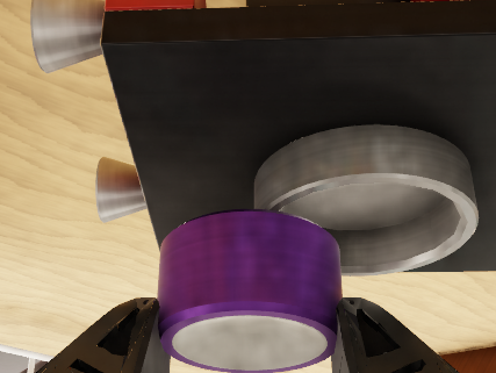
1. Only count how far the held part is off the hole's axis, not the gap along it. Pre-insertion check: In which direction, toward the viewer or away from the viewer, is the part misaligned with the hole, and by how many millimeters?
Toward the viewer, 2.6 mm

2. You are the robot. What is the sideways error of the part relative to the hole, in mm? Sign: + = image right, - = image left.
-11.8 mm

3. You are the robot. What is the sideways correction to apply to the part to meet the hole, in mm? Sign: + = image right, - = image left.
+11.8 mm
